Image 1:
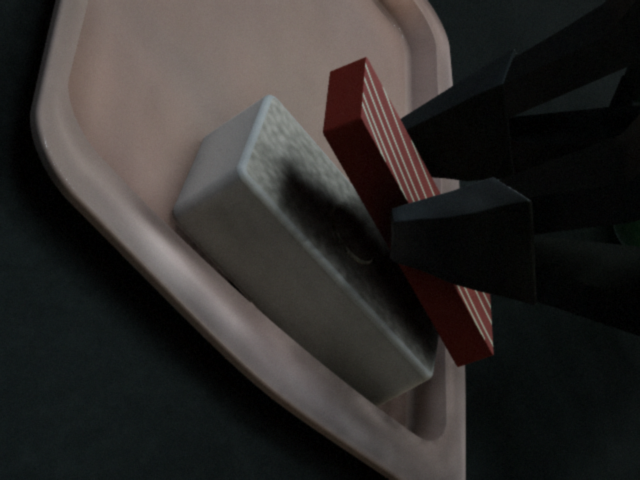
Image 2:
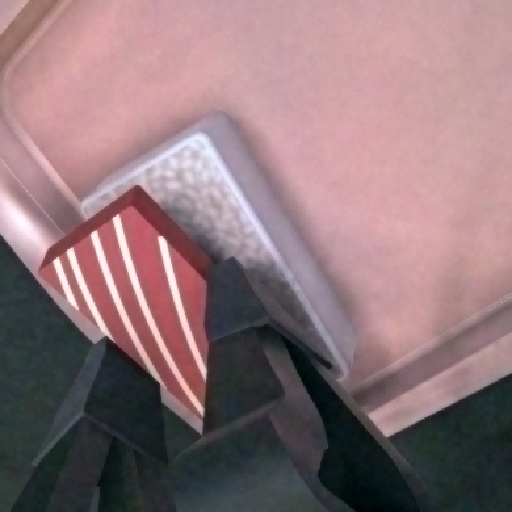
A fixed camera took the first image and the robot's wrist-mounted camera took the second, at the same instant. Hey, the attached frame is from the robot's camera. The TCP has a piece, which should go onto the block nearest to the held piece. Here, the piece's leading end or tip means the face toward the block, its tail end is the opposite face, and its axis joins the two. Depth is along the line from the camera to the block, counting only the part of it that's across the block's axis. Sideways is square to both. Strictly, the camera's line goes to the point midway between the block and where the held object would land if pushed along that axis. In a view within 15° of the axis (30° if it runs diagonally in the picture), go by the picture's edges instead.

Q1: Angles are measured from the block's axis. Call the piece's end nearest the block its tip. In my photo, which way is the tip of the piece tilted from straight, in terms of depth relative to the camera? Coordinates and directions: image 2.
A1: Toward the camera

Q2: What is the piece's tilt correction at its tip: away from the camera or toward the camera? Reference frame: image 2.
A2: The tip needs 4° away from the camera.

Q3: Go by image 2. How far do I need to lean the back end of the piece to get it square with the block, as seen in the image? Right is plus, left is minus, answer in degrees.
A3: -13°

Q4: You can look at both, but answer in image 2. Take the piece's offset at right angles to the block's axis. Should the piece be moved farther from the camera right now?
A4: No

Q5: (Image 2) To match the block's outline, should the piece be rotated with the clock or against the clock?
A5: with

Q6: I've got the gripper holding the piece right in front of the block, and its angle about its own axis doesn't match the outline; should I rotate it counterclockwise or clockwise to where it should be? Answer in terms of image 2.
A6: Rotate it 6° clockwise.

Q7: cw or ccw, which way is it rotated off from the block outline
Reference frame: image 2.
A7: ccw
